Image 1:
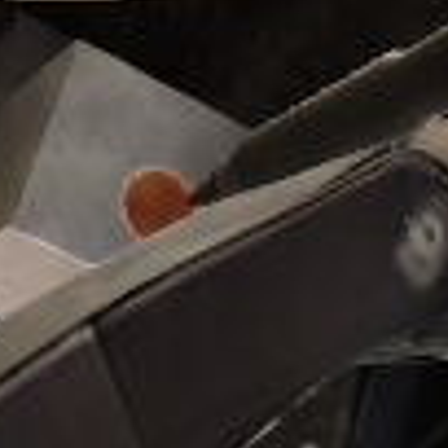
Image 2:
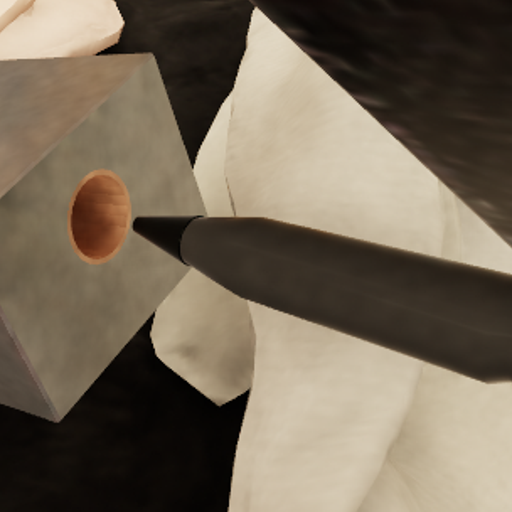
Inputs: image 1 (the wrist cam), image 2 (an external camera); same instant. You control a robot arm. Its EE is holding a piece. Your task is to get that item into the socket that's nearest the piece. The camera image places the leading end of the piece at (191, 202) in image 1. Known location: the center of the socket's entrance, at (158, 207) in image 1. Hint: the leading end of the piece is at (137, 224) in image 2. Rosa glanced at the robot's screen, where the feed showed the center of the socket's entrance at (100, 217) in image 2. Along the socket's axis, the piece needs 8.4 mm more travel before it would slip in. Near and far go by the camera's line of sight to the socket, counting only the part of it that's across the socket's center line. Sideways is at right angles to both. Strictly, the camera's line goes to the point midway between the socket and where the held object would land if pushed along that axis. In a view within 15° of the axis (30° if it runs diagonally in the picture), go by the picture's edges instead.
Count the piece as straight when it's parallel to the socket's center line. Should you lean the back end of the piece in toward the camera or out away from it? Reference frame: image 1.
toward
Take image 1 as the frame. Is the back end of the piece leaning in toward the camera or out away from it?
away
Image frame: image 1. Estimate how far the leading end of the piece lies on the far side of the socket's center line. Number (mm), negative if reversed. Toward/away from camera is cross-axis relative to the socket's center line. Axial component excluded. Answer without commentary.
0
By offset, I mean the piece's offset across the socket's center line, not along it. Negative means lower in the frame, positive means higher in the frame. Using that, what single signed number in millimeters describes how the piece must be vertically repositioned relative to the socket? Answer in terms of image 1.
+2 mm
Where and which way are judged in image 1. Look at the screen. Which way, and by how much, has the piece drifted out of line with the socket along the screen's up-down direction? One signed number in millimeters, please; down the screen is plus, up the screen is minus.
+2 mm
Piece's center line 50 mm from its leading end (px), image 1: (414, 88)
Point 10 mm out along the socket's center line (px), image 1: (189, 189)
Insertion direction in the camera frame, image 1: [-0.54, 0.34, 0.77]
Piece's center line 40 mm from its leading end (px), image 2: (420, 305)
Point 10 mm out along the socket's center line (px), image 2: (155, 223)
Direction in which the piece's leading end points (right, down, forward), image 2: [-0.68, -0.28, 0.67]
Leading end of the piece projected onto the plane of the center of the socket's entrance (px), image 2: (91, 218)
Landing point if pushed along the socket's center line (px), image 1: (166, 216)
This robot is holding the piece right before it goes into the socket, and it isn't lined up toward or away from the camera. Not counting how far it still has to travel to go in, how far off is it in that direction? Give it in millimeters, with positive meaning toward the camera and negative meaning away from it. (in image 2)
+2 mm
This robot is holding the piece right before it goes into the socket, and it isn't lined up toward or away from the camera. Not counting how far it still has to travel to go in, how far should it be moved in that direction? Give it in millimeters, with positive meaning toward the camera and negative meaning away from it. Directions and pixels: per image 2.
-2 mm
